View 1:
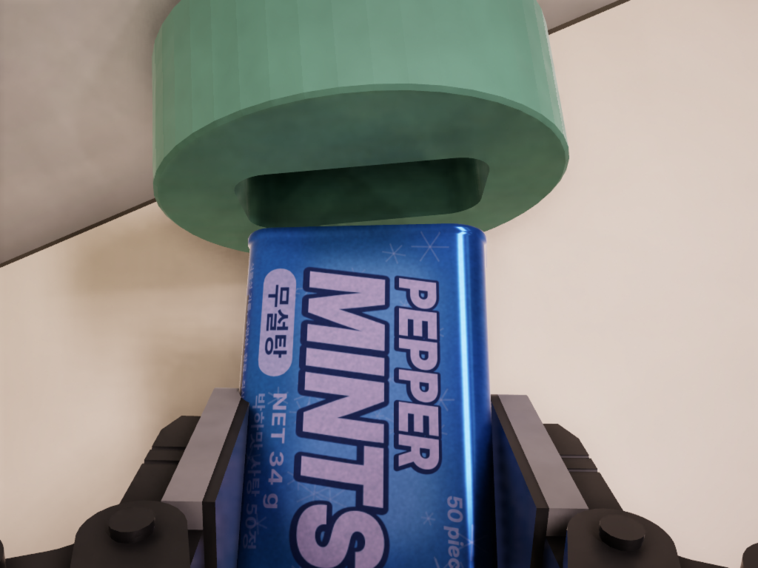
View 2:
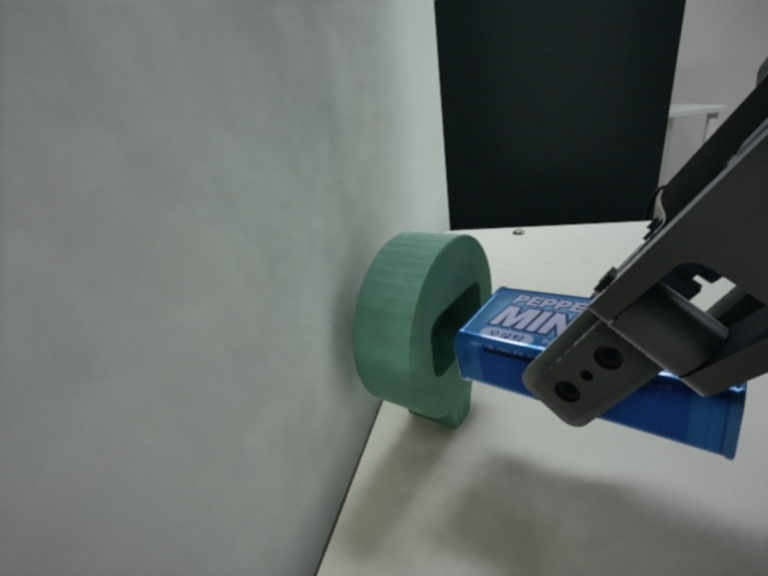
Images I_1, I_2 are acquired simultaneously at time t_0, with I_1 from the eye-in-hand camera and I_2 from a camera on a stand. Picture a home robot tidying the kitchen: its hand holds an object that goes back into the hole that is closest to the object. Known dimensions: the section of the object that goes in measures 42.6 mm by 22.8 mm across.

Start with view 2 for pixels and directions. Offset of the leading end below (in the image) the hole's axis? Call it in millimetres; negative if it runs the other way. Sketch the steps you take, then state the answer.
Leading end at (484, 330), hole at (458, 326)
Gap along the axis ≈ 10.9 mm
Pushed straight in, it lands at (459, 325)
Its miss has a component of 1.3 px up in the image
Scale that way ≈ 2.41 px/mm
Offset = 1.3 / 2.41 = 0.5 mm
Answer: -0.5
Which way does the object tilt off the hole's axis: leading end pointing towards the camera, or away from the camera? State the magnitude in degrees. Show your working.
If it were straight, the object would be seen about 71° from end-on
It's seen about 63° from end-on
Its back end leans 71 - 63 = 8° towards the camera, so its leading end points away from the camera
Answer: away, 8°
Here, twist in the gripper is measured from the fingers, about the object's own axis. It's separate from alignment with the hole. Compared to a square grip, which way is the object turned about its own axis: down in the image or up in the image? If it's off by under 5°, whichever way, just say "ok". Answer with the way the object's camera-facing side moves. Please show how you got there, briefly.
Across its leading end, its midline runs from (479, 306) to (488, 353)
Square in the fingers, that would run from (482, 304) to (486, 355)
So it's rolled about 9° down in the image
Answer: down
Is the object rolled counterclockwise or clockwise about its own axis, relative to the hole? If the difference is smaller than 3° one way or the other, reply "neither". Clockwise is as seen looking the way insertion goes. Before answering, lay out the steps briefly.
Across its leading end, its midline runs from (479, 306) to (488, 353)
Matched to the hole, that would run from (481, 304) to (486, 354)
So it's rolled about 6° counterclockwise
Answer: counterclockwise
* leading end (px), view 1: (370, 249)
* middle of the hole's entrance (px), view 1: (364, 196)
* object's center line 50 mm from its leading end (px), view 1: (360, 536)
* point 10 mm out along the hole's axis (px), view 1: (368, 246)
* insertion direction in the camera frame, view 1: [-0.09, -0.96, 0.28]
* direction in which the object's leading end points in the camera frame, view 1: [0.03, -0.94, 0.34]
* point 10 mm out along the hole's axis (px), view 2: (481, 331)
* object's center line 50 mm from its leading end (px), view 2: (627, 361)
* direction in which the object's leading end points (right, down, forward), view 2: [-0.73, -0.12, 0.67]
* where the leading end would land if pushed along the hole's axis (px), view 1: (365, 195)
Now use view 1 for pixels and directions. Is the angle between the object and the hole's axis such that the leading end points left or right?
right
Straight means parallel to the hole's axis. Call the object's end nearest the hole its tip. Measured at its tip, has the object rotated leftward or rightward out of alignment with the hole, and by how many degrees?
Rightward, 7°
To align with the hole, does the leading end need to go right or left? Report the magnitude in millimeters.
left, 0.3 mm
